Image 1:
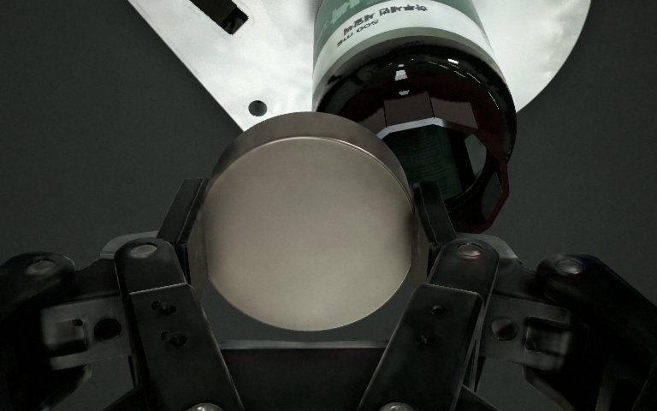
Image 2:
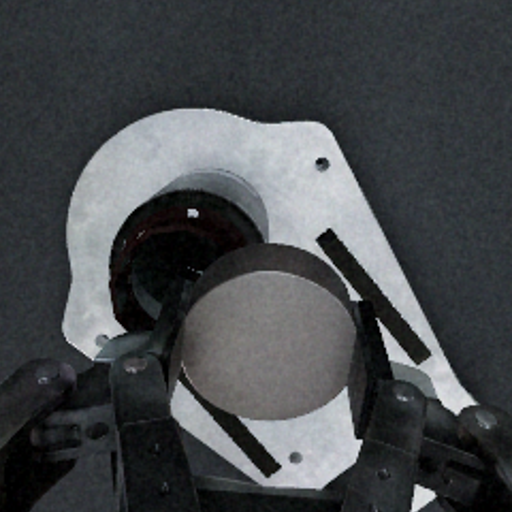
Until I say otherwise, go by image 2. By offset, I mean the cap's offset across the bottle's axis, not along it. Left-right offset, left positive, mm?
-31.9 mm
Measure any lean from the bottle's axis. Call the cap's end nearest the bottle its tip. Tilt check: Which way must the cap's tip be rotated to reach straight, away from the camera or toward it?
The tip must be rotated 13° away from the camera.
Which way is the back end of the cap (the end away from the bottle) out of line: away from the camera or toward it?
Away from the camera
